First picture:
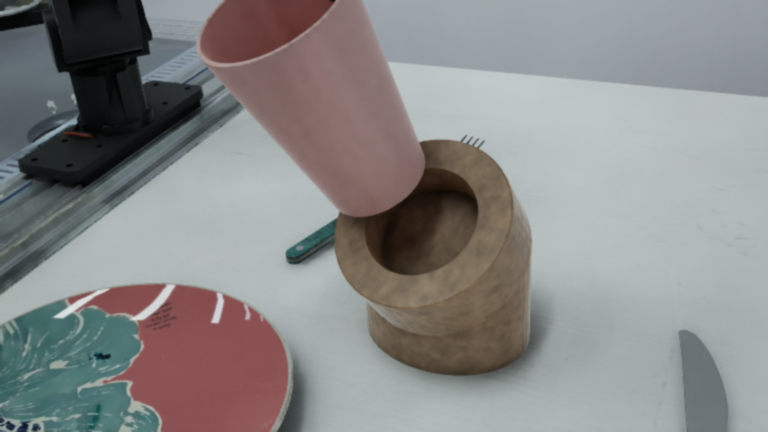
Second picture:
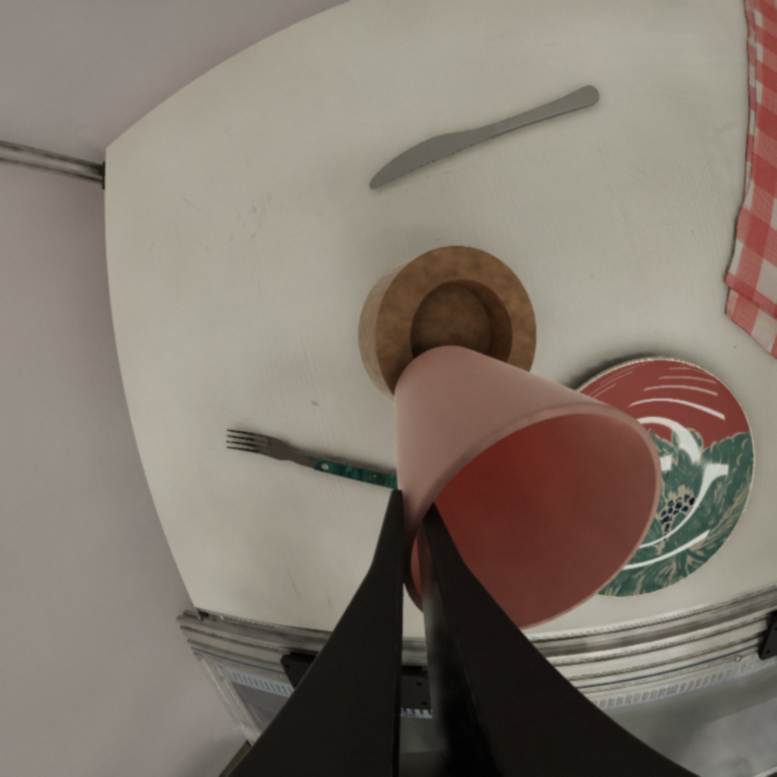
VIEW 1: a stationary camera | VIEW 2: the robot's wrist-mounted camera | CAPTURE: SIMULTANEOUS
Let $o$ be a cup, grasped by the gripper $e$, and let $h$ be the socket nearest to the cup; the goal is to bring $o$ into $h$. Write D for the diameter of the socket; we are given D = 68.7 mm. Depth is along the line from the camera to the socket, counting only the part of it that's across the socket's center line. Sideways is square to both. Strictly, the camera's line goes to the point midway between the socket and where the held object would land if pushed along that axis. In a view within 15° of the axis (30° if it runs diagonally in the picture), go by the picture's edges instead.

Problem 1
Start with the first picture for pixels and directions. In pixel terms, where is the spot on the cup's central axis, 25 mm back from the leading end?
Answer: [360, 149]

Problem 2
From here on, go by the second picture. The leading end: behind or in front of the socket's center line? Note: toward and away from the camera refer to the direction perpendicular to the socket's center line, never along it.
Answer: in front

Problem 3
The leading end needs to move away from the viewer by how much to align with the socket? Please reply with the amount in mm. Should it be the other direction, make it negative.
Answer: 6.4

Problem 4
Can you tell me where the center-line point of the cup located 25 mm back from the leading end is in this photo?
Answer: [458, 414]

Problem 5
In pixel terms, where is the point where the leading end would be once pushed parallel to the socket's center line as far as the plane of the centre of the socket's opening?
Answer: [441, 395]

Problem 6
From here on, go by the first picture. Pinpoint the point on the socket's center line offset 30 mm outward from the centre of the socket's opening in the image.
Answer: [401, 194]

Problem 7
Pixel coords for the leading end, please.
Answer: [378, 178]

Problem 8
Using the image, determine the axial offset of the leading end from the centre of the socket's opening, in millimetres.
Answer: 7.5

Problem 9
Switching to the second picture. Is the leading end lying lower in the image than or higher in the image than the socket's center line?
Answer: lower

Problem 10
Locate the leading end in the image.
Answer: [446, 397]

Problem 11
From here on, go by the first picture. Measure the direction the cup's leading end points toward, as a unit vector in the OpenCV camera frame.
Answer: [0.42, 0.64, 0.64]

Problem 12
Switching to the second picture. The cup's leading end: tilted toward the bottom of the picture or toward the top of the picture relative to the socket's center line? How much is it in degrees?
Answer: 11° up

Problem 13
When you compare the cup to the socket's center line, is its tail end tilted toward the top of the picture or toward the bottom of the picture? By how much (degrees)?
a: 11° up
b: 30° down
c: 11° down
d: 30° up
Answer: c

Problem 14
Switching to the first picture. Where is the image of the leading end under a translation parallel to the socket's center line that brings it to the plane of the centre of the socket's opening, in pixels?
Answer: [383, 185]

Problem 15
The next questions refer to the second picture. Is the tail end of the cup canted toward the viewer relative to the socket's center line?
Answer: yes

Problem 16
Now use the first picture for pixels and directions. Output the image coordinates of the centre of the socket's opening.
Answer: [420, 220]

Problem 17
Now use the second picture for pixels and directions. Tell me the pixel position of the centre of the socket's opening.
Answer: [464, 337]
